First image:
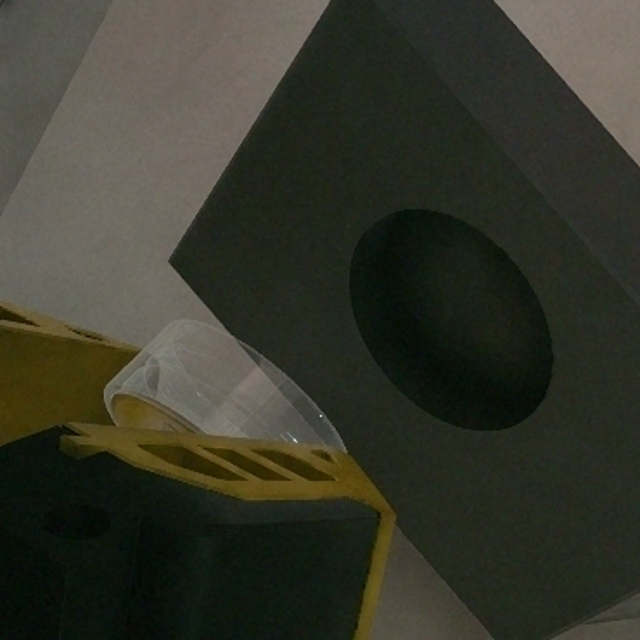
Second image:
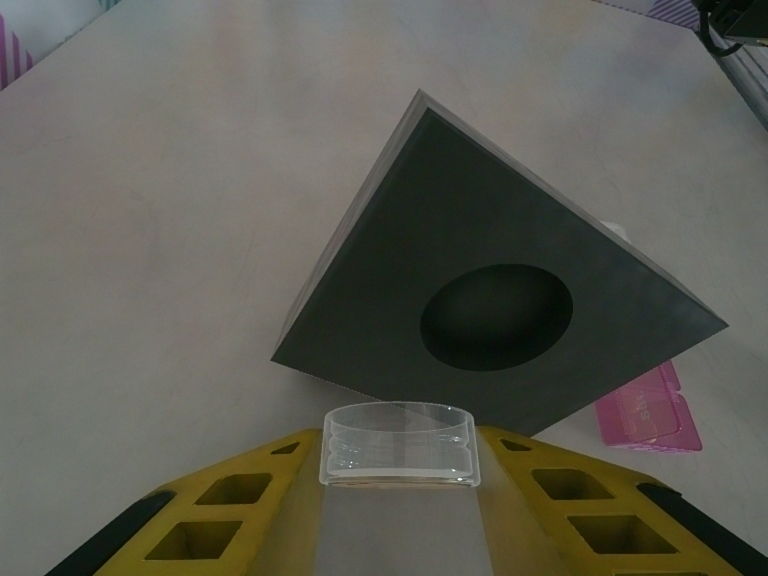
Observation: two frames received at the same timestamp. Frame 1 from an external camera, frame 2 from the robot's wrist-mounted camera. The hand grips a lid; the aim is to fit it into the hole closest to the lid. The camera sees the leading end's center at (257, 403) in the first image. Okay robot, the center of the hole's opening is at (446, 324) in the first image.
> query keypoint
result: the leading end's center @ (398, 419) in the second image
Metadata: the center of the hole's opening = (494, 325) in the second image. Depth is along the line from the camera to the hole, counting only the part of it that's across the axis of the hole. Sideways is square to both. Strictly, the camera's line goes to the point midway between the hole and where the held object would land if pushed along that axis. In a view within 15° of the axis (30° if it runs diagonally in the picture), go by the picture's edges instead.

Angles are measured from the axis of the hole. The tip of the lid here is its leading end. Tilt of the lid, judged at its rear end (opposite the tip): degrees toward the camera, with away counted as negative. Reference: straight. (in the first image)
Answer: -15°
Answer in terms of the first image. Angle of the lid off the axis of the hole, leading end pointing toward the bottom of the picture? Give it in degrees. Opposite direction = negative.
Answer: -11
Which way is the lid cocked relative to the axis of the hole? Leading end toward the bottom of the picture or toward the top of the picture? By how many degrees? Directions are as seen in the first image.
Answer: 11° up
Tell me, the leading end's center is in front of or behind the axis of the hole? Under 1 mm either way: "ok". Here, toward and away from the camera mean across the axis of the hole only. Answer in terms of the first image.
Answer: Behind
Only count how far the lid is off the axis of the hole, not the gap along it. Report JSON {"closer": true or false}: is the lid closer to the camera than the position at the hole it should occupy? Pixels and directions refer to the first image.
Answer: {"closer": false}
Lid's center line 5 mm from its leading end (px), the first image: (237, 425)
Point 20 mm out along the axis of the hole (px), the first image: (367, 385)
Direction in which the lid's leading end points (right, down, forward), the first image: [0.52, -0.67, 0.53]
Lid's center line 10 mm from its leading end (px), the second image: (398, 461)
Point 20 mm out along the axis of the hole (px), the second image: (516, 389)
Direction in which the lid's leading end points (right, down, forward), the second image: [0.01, -0.84, 0.54]
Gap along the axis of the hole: 16.0 mm
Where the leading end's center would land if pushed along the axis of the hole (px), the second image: (397, 370)
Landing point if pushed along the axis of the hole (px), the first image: (321, 358)
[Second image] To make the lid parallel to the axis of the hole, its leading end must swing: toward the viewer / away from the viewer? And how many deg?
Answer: 18° away
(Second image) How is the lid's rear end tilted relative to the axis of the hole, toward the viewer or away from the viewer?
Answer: Away
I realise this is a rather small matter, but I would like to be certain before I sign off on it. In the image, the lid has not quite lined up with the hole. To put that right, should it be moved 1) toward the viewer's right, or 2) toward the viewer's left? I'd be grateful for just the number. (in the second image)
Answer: 1
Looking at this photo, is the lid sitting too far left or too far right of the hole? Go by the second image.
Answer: It's sitting too far left.
